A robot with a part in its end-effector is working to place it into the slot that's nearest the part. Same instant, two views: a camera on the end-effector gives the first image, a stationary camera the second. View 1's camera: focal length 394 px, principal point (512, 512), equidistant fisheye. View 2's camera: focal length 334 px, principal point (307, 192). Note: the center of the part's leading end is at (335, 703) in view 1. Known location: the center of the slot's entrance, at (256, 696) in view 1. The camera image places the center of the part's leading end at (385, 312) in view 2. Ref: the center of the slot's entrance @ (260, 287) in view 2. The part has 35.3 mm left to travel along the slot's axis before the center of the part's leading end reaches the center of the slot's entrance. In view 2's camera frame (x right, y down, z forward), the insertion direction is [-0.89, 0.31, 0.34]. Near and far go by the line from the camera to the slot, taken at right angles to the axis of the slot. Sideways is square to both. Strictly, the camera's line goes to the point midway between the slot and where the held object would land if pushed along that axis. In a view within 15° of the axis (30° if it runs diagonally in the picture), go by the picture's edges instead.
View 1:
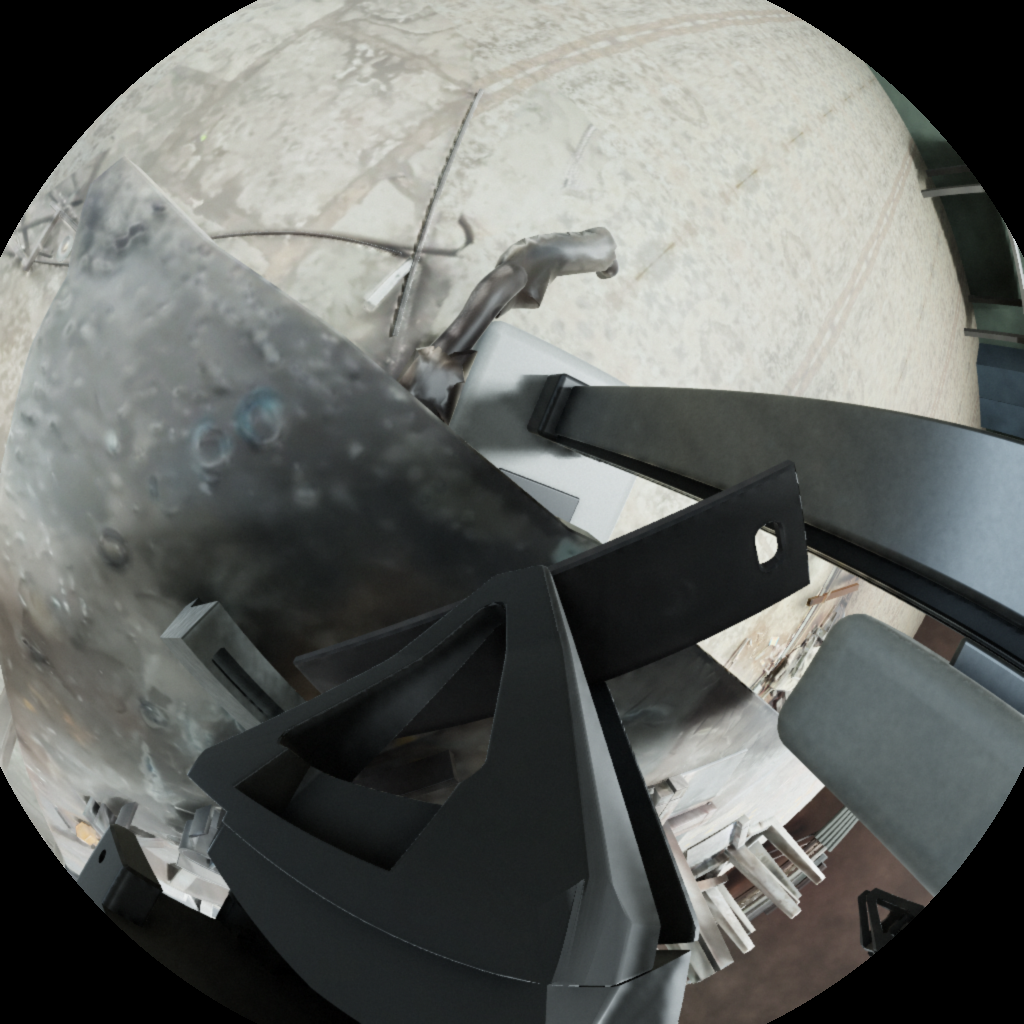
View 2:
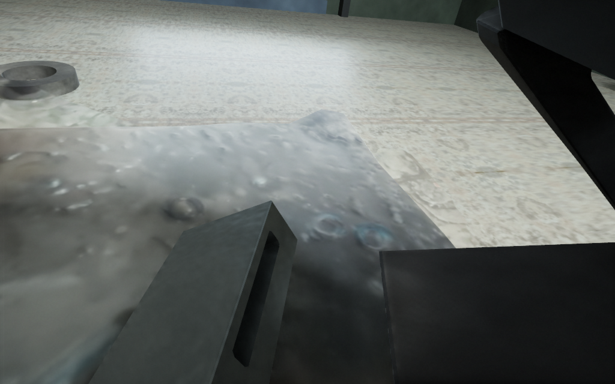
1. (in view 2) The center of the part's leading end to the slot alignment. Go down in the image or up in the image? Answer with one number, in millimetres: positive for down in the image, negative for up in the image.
-13.9
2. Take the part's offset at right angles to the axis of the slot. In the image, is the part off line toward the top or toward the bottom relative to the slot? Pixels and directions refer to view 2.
Toward the bottom
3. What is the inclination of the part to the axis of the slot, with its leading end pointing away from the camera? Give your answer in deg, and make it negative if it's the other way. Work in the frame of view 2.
-13.7
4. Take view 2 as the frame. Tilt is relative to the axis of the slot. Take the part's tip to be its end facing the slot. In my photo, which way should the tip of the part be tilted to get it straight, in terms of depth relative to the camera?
Away from the camera
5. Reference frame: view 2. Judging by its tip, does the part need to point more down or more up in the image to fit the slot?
down
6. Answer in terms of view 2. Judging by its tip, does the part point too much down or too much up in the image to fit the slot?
up
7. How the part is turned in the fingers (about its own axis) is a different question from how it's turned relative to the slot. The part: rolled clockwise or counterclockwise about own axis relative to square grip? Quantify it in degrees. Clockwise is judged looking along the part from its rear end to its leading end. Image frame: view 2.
1.6° clockwise
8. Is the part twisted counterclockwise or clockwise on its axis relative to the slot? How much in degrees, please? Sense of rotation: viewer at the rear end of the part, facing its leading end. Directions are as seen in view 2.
1.2° clockwise
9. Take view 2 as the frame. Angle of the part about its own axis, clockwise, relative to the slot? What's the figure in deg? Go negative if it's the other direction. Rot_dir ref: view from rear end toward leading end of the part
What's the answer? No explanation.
1.2
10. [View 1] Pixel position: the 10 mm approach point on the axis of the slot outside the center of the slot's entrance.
(267, 698)
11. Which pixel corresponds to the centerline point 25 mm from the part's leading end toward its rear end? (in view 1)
(390, 690)
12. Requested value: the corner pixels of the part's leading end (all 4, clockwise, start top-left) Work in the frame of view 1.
(296, 655), (374, 735), (371, 744), (291, 664)
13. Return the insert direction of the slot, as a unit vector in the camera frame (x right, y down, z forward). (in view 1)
[-0.87, 0.25, 0.43]
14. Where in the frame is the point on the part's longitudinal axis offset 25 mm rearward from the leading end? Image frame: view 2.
(488, 312)
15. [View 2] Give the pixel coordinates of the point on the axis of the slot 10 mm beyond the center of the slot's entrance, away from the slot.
(289, 280)
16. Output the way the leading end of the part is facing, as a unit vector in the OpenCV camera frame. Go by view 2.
[-0.98, 0.07, 0.17]
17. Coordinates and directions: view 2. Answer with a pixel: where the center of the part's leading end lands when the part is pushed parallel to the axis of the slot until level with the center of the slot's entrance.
(269, 335)
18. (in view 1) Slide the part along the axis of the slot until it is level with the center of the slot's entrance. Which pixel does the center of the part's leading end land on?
(286, 695)
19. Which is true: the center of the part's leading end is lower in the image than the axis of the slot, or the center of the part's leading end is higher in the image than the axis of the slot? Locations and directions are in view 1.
Higher
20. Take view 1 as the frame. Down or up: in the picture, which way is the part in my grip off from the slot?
up
